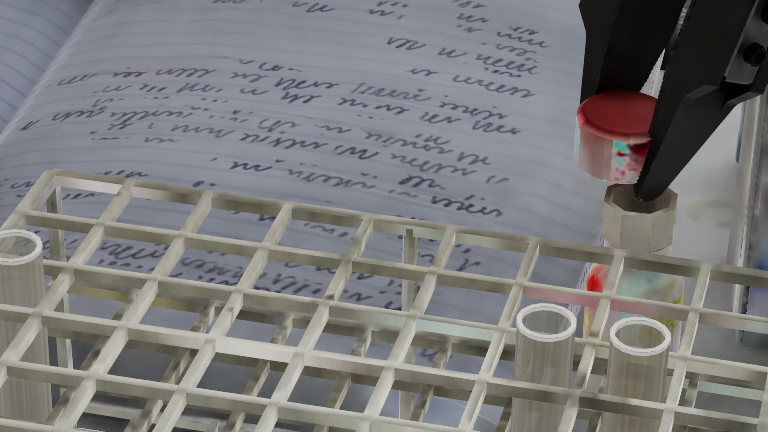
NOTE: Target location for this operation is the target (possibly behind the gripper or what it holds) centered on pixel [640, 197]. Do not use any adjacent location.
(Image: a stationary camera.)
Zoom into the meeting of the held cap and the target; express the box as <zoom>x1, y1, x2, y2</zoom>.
<zoom>500, 40, 710, 250</zoom>
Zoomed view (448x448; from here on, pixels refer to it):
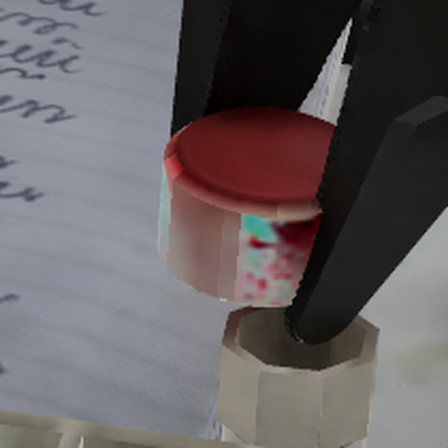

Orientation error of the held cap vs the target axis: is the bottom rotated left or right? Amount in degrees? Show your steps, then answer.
Bottom at (259,255)
10 mm back along its center line: (267,177)
If it were straight, that would be at (265,175)
The difference has a component of 2.2 px right
At about 9.16 px/mm, that's 2.2 / 9.16 = 0.2 mm
Its back end leans asin(0.2 / 10) = 1° that way, so its bottom points left
Final answer: left, 1 degree

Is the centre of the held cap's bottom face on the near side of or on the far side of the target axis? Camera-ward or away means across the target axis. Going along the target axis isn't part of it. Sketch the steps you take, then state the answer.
Bottom at (259,255), target at (300,336)
Gap along the axis ≈ 5.1 mm
Pushed straight on, it lands at (257,294)
Its miss has a component of 39.1 px to the far side
Scale that way ≈ 4.57 px/mm
Offset = 39.1 / 4.57 = 8.6 mm
Final answer: far side

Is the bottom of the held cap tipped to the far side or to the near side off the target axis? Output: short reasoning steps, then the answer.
If it were straight, the held cap would be seen about 60° from end-on
It's seen about 59° from end-on
Its back end leans 60 - 59 = 1° to the near side, so its bottom points to the far side
Final answer: far side

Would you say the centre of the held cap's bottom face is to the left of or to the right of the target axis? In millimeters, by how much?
left, 5.0 mm

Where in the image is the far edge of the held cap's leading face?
(263,202)

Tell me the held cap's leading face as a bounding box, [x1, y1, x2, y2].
[156, 202, 362, 309]

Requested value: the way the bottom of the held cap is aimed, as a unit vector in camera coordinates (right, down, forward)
[-0.03, 0.84, 0.54]
